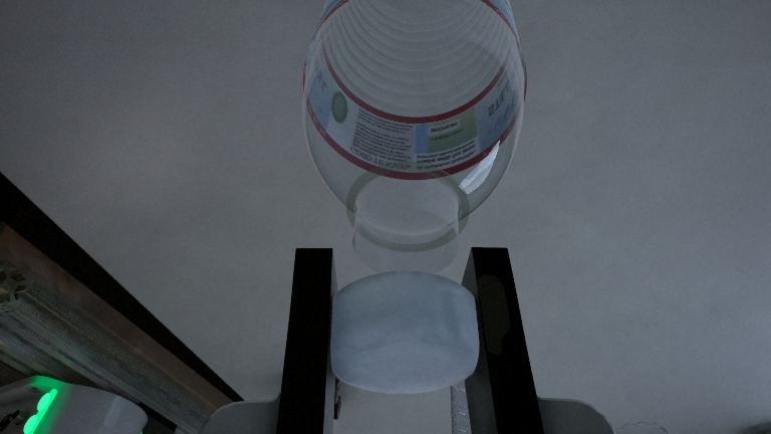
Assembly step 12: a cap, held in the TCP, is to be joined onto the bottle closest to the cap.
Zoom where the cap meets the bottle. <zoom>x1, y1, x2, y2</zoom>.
<zoom>270, 150, 510, 390</zoom>
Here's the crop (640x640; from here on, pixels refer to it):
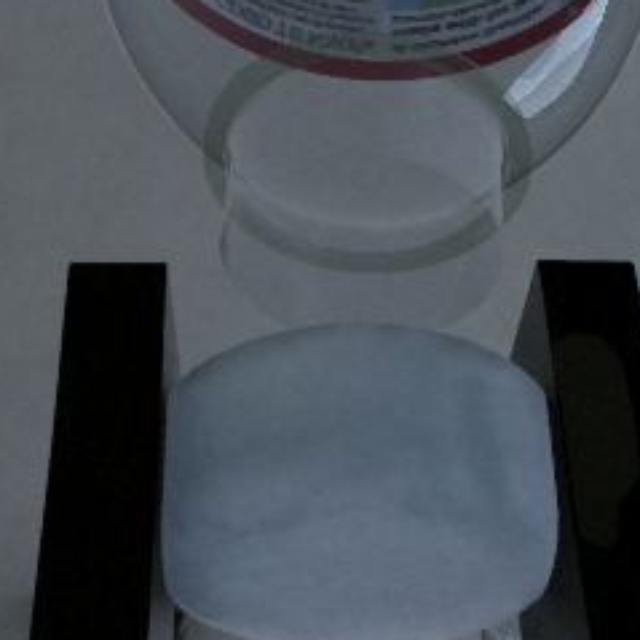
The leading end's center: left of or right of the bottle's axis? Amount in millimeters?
0 mm
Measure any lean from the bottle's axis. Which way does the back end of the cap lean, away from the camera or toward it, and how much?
Away from the camera, 5 degrees.
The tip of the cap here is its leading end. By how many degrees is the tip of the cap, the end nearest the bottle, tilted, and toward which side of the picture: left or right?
4° to the left
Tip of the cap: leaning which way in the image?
Left
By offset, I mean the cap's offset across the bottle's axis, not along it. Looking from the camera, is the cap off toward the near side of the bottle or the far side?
Far side
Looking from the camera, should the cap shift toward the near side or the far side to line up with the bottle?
Near side
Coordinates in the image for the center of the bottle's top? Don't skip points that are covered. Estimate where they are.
[361, 255]
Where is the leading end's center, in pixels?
[353, 428]
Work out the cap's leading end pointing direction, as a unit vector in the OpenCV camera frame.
[-0.01, -0.77, 0.64]
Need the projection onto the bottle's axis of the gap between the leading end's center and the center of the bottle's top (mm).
15 mm
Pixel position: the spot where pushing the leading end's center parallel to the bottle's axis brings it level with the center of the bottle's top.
[361, 272]
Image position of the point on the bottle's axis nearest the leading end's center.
[352, 412]
